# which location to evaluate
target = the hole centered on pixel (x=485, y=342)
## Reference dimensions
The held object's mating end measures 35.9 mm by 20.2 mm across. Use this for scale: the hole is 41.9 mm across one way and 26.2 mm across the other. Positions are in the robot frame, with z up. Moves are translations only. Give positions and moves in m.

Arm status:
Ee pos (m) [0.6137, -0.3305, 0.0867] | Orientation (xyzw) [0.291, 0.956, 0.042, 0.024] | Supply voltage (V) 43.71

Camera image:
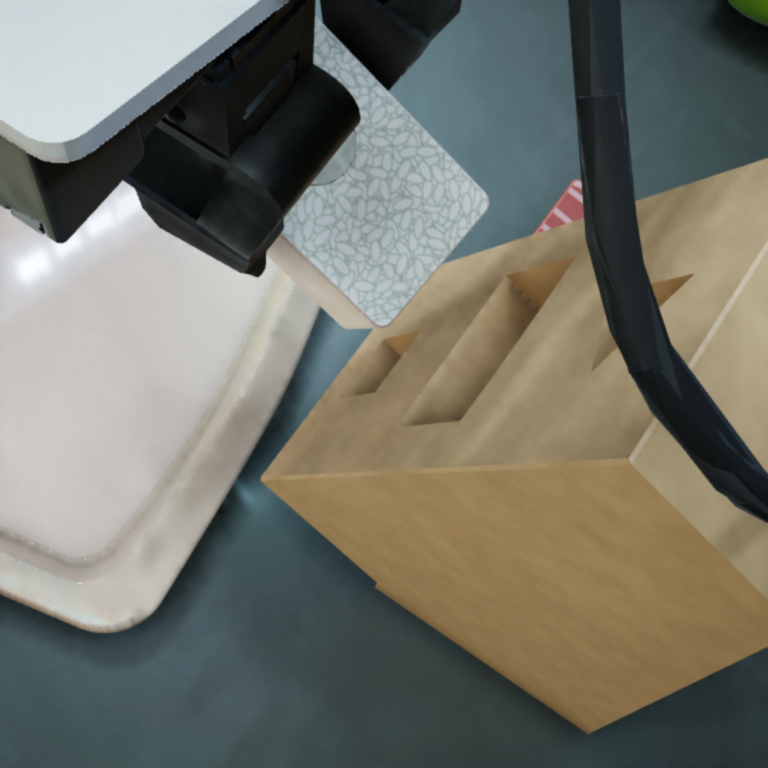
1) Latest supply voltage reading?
43.71 V
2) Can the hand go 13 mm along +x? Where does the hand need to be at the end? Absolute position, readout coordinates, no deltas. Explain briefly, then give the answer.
Now at [0.6137, -0.3305, 0.0867]
Move by [0.0130, 0.0000, 0.0000]
x: 0.6137 + 0.0130 = 0.6267
y: -0.3305 + 0.0000 = -0.3305
z: 0.0867 + 0.0000 = 0.0867
Answer: [0.6267, -0.3305, 0.0867]
